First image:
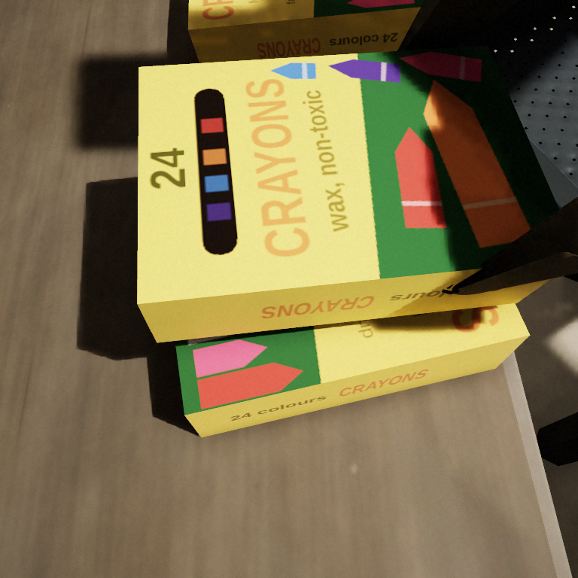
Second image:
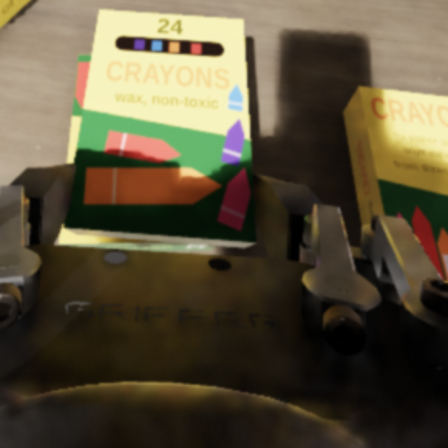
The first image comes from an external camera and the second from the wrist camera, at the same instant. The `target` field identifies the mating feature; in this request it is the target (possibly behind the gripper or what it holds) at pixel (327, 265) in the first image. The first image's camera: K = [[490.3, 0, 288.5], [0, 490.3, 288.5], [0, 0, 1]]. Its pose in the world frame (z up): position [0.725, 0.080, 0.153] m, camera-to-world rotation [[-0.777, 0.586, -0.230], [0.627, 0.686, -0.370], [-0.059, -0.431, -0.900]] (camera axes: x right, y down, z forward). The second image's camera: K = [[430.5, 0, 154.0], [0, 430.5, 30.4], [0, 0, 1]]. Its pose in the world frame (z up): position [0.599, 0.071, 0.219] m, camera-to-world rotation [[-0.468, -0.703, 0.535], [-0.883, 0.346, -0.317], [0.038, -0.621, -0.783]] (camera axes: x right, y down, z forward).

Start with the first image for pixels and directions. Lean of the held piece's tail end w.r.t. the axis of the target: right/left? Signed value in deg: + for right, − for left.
5

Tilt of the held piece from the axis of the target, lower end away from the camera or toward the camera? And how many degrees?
0 degrees

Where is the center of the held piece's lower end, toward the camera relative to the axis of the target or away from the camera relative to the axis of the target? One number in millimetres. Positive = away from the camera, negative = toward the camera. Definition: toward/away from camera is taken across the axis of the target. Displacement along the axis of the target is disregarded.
11.7

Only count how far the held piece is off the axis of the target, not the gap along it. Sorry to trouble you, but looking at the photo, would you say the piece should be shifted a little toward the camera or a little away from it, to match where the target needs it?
toward

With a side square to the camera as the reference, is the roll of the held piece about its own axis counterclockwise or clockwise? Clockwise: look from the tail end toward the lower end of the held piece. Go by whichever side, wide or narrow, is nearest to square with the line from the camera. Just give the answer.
counterclockwise

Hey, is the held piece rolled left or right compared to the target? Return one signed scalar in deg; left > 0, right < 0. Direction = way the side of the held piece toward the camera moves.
5

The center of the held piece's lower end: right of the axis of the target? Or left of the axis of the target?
left

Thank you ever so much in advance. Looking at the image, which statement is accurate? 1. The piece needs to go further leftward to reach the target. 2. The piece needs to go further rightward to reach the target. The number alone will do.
2

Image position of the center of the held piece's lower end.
(322, 213)

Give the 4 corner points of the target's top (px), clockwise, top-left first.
(157, 206), (442, 146), (531, 336), (182, 416)

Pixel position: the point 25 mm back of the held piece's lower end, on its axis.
(332, 154)

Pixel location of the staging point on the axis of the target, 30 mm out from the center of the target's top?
(329, 207)

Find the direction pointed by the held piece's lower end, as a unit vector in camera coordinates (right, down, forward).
[-0.03, 0.43, 0.90]

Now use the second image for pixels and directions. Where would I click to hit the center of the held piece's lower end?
(166, 128)

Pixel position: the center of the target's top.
(140, 135)

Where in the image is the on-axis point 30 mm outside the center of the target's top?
(141, 105)

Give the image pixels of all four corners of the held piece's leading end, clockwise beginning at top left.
(106, 37), (235, 45), (245, 248), (76, 235)

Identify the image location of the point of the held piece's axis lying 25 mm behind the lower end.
(169, 107)

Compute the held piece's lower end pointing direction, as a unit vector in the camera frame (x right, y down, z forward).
[-0.02, 0.55, 0.84]

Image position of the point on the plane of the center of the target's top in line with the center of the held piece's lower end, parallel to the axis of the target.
(165, 137)

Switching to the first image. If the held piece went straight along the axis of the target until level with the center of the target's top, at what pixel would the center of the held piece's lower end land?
(322, 232)

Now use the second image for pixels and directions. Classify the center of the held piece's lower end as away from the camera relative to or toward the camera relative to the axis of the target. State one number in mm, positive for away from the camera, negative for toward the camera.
-0.2
